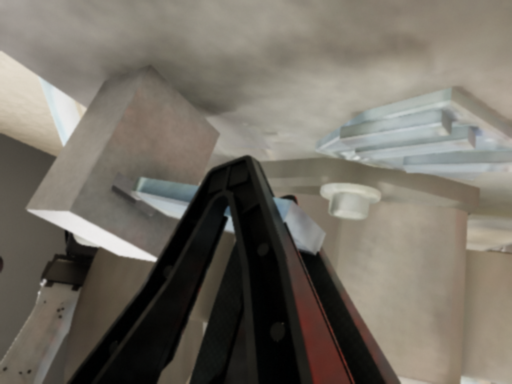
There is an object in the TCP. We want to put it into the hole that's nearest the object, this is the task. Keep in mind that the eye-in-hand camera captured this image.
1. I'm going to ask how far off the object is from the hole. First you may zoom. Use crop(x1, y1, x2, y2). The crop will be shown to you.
crop(80, 90, 260, 270)
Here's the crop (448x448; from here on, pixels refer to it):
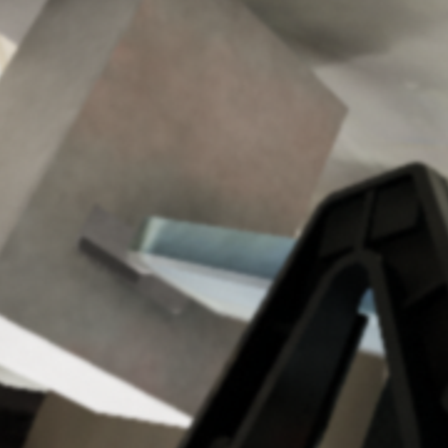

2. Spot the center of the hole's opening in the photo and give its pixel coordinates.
(139, 262)

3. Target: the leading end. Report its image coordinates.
(185, 268)

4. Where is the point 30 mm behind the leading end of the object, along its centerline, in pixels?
(330, 300)

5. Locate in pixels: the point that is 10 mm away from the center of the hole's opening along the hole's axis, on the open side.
(183, 261)

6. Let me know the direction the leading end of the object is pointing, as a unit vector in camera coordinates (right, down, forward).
[-0.75, -0.12, 0.65]

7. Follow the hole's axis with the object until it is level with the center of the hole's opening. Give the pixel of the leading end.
(168, 268)

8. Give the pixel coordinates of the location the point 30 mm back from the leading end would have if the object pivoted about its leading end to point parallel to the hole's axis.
(339, 268)

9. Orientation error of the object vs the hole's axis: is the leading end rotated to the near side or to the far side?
far side

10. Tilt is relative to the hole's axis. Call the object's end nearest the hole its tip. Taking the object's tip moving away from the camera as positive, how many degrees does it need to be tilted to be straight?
-2°

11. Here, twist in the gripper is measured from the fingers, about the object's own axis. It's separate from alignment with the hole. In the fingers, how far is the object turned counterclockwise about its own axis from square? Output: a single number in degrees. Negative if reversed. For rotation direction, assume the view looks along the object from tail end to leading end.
-2

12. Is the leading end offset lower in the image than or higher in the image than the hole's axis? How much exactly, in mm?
lower, 0.9 mm

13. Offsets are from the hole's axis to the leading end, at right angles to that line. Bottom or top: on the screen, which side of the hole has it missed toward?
bottom

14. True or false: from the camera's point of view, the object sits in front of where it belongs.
False

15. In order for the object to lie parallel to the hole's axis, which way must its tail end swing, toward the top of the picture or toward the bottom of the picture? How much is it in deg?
up, 7 degrees

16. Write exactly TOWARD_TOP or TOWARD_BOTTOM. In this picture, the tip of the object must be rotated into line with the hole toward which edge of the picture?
TOWARD_BOTTOM

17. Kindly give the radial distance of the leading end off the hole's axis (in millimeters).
4.8 mm
